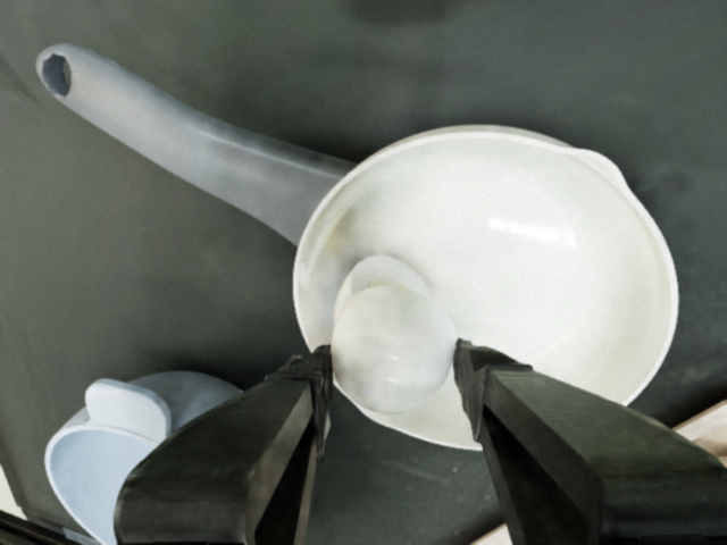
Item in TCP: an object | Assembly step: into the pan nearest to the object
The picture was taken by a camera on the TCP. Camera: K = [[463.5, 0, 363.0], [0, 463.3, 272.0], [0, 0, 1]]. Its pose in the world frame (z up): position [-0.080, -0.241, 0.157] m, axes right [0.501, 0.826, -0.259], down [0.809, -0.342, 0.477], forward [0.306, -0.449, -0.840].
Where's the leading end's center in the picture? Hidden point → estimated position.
(395, 333)

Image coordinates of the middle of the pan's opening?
(464, 319)

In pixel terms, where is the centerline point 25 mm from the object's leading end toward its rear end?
(378, 393)

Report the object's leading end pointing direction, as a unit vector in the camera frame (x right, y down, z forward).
[0.24, -0.56, 0.79]

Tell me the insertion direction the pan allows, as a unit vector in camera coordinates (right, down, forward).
[0.26, -0.48, 0.84]

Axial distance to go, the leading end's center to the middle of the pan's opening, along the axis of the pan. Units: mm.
7.1 mm

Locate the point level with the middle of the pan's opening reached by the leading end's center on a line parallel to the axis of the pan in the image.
(399, 320)

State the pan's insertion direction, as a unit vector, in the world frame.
[0.00, 0.00, -1.00]

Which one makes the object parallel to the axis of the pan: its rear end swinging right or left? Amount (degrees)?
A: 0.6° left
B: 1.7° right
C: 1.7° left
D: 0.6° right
C

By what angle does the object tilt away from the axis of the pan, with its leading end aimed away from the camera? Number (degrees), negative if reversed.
-5.3

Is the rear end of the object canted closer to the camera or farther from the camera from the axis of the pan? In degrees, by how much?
Farther, 5.3°

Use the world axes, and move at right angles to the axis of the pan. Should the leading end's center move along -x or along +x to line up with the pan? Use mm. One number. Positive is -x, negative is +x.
-7.1

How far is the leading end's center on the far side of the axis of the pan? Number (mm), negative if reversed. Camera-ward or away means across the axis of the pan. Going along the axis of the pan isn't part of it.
6.6

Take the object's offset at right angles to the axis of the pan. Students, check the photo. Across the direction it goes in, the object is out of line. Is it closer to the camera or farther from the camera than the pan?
Farther

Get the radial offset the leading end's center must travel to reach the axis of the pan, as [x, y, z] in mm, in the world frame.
[7.1, 19.8, 0.0]
